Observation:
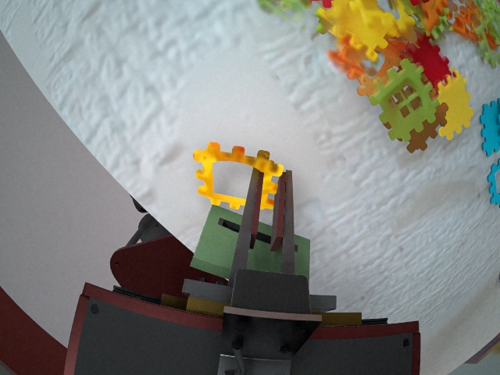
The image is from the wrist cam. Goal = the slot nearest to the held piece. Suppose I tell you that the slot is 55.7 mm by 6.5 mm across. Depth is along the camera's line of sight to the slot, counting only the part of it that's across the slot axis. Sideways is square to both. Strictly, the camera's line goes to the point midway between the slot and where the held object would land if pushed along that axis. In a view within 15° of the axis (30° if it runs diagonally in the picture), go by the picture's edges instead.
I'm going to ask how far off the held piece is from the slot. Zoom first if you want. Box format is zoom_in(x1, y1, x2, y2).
zoom_in(150, 90, 370, 310)
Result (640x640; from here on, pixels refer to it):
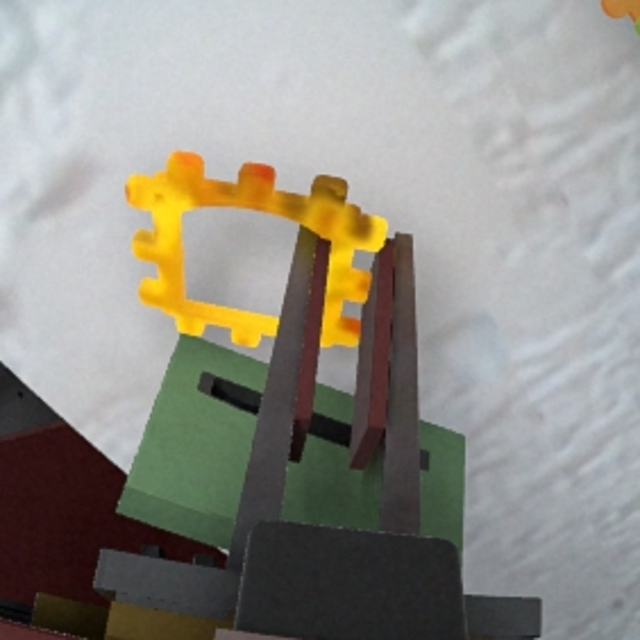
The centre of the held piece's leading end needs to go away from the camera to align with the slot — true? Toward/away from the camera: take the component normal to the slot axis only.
No
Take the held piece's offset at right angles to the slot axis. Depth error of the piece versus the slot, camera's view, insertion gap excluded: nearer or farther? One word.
farther
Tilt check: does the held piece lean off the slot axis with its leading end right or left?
Right
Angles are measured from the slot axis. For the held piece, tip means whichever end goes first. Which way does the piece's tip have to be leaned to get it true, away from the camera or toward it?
Toward
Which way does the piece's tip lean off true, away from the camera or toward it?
Away
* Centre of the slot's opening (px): (318, 425)
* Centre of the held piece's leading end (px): (246, 342)
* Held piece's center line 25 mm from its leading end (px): (249, 271)
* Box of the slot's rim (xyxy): [212, 379, 417, 464]
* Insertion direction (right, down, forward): [-0.35, 0.64, 0.68]
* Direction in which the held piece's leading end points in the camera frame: [-0.08, 0.67, 0.73]
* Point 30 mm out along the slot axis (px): (371, 355)
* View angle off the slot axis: 39°
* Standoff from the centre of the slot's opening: 6.5 mm
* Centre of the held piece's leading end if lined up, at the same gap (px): (328, 412)
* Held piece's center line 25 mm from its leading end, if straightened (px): (281, 275)
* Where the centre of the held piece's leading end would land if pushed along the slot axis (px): (238, 357)
